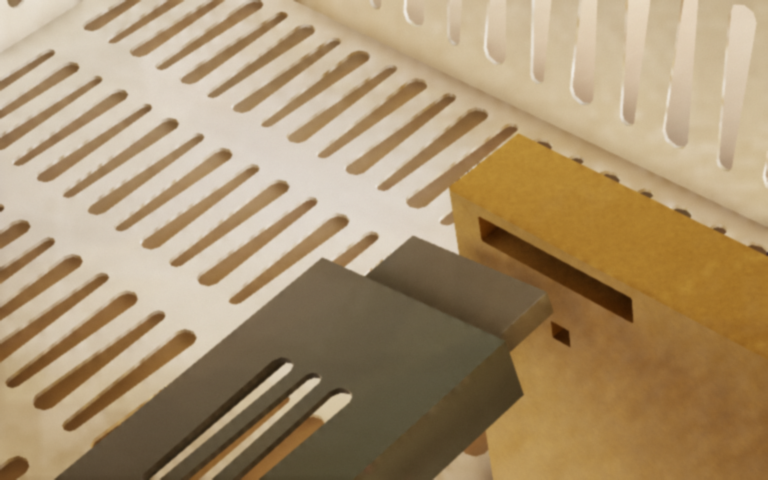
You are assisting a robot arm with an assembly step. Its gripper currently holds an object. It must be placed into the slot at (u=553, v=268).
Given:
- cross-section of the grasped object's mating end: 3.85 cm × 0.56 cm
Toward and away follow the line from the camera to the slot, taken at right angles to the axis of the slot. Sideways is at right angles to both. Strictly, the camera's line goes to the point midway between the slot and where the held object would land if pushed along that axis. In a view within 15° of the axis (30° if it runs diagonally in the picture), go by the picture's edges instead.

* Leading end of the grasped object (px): (480, 273)
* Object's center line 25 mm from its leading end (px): (393, 349)
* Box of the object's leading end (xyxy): [411, 234, 554, 313]
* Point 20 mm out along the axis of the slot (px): (484, 326)
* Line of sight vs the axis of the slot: 59°
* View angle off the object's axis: 64°
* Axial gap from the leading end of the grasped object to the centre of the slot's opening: 8.5 mm
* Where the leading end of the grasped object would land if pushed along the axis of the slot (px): (509, 249)

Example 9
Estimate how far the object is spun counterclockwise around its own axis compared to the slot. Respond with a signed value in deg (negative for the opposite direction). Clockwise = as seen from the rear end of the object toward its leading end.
9

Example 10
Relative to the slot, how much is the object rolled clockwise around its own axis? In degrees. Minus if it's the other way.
-9

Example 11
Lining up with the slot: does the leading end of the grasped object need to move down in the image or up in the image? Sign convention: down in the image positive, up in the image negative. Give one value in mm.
8.5

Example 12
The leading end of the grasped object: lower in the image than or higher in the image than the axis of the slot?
Higher

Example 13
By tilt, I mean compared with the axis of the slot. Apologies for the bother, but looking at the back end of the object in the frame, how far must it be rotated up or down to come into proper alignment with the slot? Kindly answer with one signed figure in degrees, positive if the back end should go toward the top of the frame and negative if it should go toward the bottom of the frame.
+2°

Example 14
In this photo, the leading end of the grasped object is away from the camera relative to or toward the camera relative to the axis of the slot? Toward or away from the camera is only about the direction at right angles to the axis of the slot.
Away

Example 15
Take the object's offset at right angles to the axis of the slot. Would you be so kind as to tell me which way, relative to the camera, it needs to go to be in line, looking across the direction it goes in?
Toward the camera

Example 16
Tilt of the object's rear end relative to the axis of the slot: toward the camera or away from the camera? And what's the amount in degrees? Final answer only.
3° away

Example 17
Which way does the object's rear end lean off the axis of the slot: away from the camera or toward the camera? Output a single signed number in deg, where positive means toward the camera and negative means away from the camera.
-3
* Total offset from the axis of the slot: 12.0 mm
